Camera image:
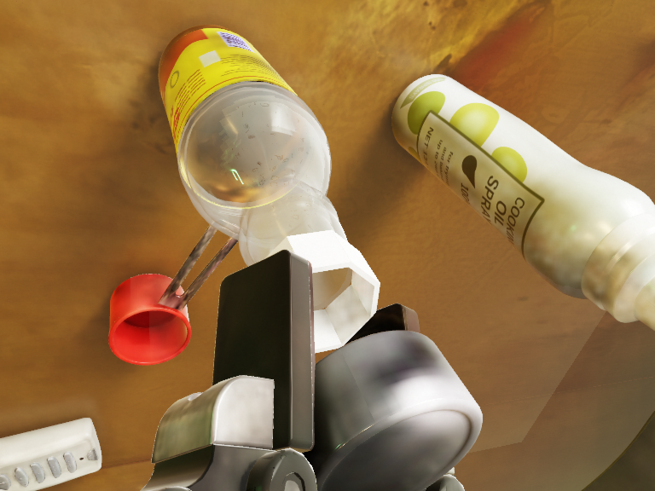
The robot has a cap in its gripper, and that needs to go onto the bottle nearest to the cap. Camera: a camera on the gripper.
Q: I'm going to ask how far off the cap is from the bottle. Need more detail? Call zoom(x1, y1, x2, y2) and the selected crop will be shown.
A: zoom(150, 121, 520, 491)
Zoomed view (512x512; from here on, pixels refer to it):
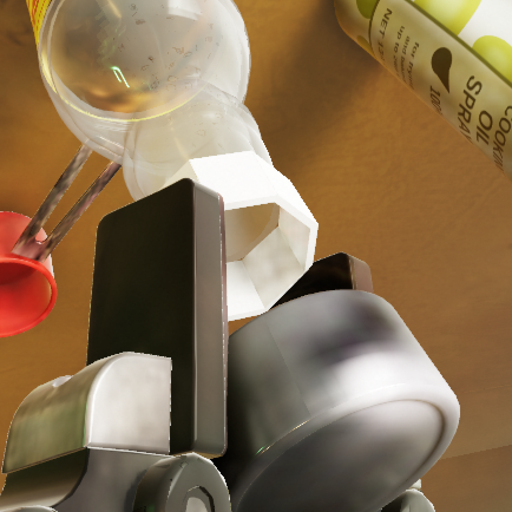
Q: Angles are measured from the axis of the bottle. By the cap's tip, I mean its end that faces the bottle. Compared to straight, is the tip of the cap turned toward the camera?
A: Yes
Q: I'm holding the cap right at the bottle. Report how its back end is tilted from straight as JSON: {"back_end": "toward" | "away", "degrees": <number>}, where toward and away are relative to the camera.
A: {"back_end": "away", "degrees": 4}
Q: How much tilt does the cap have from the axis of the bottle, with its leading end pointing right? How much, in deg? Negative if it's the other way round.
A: -1
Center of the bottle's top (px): (240, 263)
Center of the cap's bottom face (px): (291, 371)
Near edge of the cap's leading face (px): (261, 306)
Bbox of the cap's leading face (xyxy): [177, 286, 397, 444]
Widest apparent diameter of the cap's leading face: 242 px
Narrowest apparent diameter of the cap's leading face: 123 px
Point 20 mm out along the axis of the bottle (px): (281, 350)
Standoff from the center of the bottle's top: 24 mm
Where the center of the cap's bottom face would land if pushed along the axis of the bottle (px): (240, 263)
